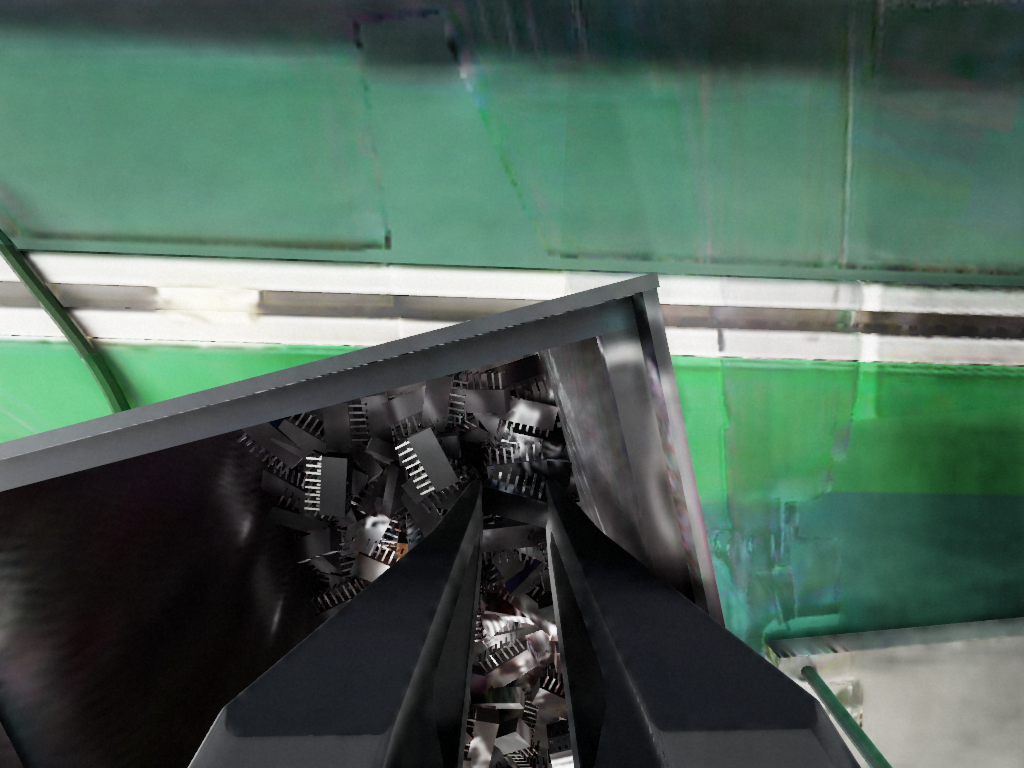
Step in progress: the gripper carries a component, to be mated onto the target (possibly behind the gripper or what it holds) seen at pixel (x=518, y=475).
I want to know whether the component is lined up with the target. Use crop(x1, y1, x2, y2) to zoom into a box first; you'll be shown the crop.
crop(470, 400, 600, 530)
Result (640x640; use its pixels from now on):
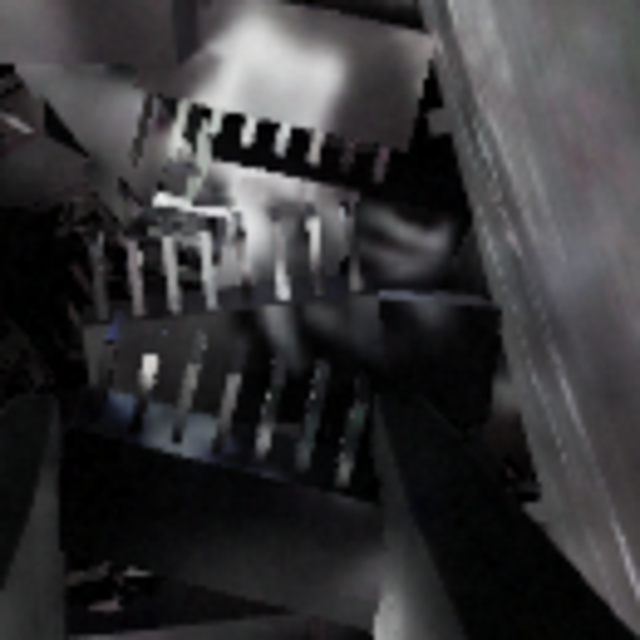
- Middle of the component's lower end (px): [239, 444]
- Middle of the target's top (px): [237, 369]
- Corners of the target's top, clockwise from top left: [81, 326], [379, 292], [391, 411], [96, 446]
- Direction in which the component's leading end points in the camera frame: [0.12, -0.26, 0.96]
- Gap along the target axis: 12.9 mm
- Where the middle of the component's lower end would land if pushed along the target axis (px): [230, 367]
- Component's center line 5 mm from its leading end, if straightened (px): [243, 479]
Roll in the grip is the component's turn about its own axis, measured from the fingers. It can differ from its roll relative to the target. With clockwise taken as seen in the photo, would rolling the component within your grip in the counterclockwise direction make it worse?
No
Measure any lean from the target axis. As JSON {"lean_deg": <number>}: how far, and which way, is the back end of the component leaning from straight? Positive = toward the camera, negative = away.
{"lean_deg": -7}
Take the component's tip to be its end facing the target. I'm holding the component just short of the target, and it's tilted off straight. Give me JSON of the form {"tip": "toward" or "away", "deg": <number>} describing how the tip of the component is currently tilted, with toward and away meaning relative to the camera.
{"tip": "toward", "deg": 7}
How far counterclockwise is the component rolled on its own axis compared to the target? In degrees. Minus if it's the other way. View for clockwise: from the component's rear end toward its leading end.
-18
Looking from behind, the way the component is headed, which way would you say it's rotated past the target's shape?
Clockwise.
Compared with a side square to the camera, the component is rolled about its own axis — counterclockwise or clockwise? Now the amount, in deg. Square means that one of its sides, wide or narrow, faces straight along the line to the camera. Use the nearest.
Clockwise, 2°
